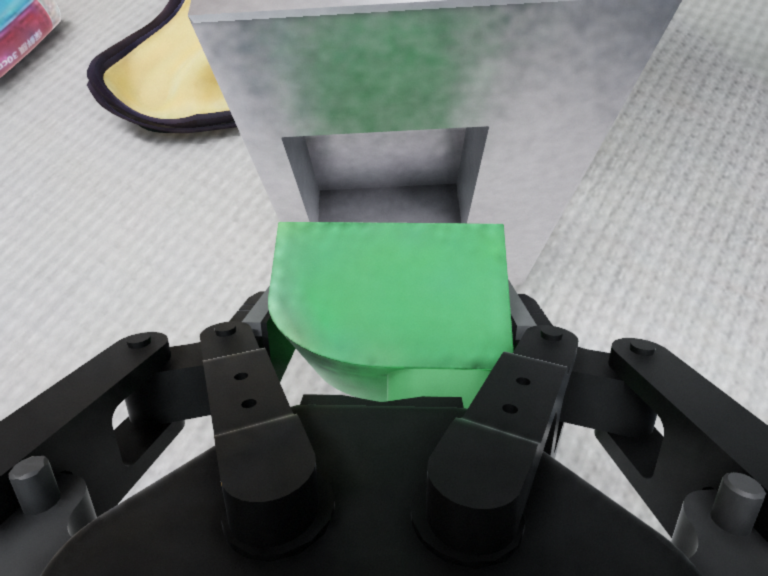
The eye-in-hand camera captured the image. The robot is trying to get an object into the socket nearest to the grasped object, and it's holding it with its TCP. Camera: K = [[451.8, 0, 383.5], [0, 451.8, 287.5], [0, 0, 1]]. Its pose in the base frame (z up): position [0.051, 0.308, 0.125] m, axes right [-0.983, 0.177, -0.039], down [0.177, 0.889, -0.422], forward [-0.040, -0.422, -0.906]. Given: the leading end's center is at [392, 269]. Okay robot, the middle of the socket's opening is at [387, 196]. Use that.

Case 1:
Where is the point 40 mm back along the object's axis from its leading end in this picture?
[388, 387]
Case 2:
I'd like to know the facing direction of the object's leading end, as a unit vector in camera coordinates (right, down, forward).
[0.03, -0.93, 0.37]
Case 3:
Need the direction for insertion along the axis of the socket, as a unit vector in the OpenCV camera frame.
[-0.03, -0.91, 0.42]
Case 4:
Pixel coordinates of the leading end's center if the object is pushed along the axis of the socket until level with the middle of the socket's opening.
[388, 197]
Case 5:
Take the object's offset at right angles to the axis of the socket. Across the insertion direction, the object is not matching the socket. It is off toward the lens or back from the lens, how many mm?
Back from the lens, 1.0 mm.
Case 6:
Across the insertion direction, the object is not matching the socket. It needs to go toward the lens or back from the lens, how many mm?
Toward the lens, 1.0 mm.
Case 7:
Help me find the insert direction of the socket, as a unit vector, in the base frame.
[-0.14, -0.99, 0.00]
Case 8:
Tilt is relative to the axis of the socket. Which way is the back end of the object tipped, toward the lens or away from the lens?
Away from the lens
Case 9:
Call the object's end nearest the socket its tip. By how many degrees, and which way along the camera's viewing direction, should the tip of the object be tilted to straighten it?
3° away from the camera
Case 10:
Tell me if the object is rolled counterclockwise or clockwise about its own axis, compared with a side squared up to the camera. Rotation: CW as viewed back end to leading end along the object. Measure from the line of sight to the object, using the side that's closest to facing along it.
Counterclockwise
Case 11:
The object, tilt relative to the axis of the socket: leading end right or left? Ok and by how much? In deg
Right, 4°
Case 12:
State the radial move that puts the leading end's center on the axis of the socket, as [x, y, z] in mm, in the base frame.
[0.3, 0.0, 1.0]
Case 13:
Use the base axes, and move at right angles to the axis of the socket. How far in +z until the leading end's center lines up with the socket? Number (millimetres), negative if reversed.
+1.0
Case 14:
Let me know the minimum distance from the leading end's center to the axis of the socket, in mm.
1.0 mm
